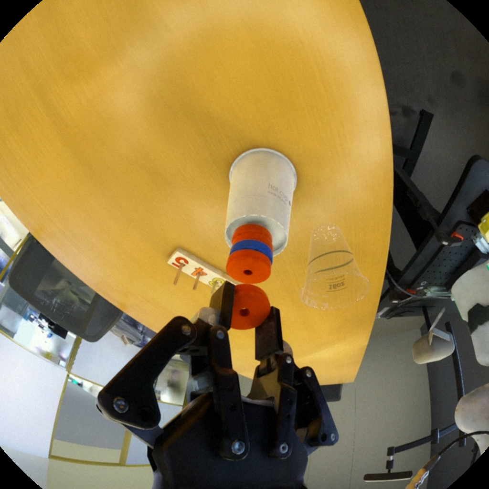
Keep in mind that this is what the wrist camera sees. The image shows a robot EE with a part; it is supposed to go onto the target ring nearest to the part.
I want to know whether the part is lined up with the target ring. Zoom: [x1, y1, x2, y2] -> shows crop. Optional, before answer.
[180, 230, 290, 340]
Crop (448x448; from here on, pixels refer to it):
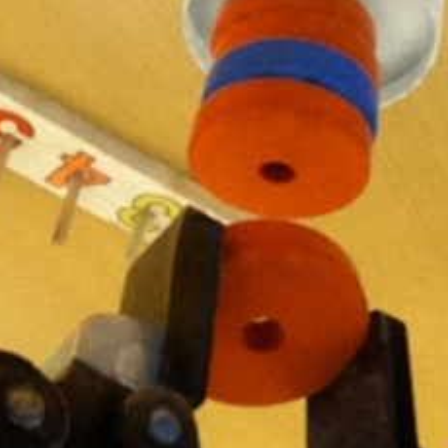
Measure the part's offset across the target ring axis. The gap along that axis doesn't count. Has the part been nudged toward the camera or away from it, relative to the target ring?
Toward it
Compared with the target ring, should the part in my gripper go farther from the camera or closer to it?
It should go farther from the camera.
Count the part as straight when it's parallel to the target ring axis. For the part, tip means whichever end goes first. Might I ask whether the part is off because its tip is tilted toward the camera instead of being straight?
No
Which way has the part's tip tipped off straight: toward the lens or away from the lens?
Away from the lens, by 26°.
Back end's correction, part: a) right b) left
b
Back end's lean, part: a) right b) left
a
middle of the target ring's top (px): (277, 173)
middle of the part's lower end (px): (257, 300)
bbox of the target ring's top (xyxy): [188, 115, 369, 222]
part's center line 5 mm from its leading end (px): (260, 318)
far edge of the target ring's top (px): (270, 221)
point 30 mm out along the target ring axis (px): (258, 307)
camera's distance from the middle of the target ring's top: 17.9 cm
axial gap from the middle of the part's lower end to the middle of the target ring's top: 30 mm
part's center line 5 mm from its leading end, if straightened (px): (254, 325)
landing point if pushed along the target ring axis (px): (276, 167)
